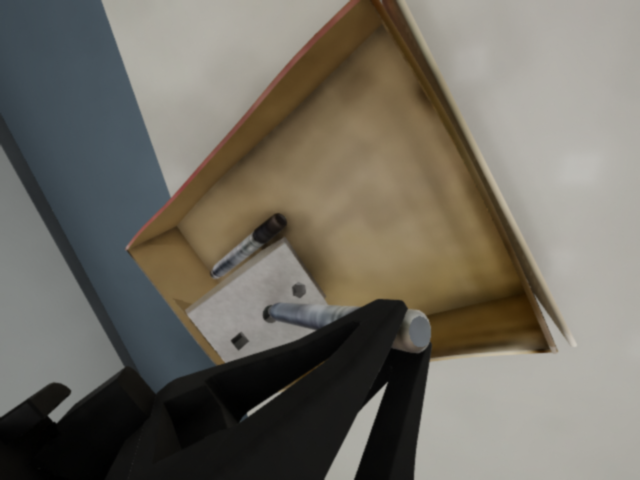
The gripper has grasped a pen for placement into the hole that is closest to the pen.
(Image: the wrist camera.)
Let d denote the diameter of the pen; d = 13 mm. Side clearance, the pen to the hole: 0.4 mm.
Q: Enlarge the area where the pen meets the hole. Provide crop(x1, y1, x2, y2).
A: crop(220, 260, 320, 360)
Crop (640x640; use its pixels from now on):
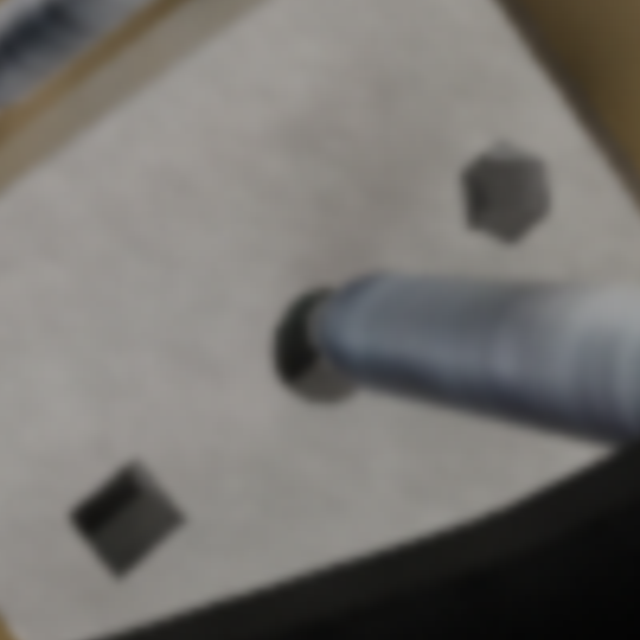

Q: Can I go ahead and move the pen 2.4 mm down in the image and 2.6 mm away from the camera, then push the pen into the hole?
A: Yes. It's already straight, so go ahead.

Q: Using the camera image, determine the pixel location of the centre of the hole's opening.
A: (328, 345)

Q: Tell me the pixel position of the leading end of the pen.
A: (334, 325)

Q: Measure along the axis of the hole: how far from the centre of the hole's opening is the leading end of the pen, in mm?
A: Unclear at this size: probably 0 to 18 mm. A closer look would help.

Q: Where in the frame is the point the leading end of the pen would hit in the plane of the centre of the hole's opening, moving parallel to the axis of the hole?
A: (314, 320)

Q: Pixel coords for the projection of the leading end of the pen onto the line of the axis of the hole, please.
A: (348, 350)
